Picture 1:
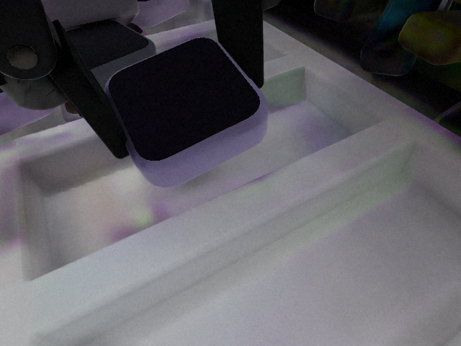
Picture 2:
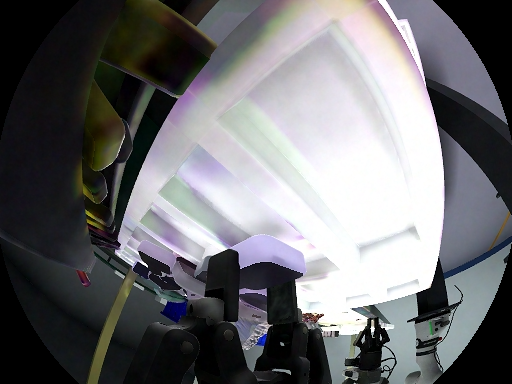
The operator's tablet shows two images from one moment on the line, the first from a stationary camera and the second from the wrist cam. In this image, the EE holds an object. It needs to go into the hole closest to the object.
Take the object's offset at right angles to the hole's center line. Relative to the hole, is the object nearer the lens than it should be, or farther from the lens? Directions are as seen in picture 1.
Farther
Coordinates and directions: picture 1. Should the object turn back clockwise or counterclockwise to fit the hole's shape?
counterclockwise
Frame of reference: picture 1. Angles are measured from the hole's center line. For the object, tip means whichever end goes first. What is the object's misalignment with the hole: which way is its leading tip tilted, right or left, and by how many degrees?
Right, 6 degrees
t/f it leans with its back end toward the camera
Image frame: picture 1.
true
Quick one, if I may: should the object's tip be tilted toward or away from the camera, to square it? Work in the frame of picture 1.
Toward
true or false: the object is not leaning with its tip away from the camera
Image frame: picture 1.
false
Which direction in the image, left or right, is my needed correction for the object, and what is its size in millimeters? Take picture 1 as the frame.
Right, 6.9 mm
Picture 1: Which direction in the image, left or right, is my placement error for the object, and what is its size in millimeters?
Left, 6.9 mm
